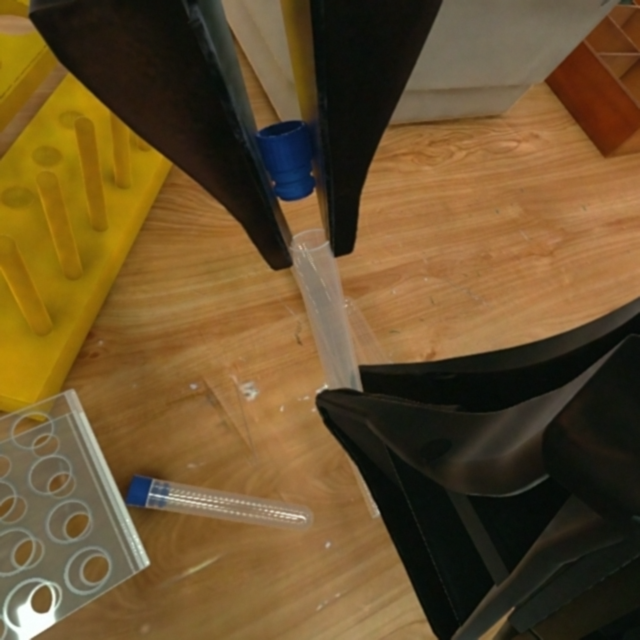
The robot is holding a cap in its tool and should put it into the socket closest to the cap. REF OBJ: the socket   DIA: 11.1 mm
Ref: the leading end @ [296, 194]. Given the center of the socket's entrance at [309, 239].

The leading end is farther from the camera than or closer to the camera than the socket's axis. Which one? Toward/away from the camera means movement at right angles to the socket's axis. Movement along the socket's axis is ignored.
farther

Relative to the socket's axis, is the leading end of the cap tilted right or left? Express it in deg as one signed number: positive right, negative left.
0
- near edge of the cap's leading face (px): [298, 201]
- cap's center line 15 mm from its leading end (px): [282, 135]
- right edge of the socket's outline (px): [330, 234]
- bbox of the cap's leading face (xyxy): [276, 185, 317, 203]
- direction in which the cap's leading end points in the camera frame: [0.20, 0.78, 0.59]
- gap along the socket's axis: 12.4 mm
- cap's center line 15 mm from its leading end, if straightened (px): [282, 135]
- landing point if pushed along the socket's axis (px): [306, 236]
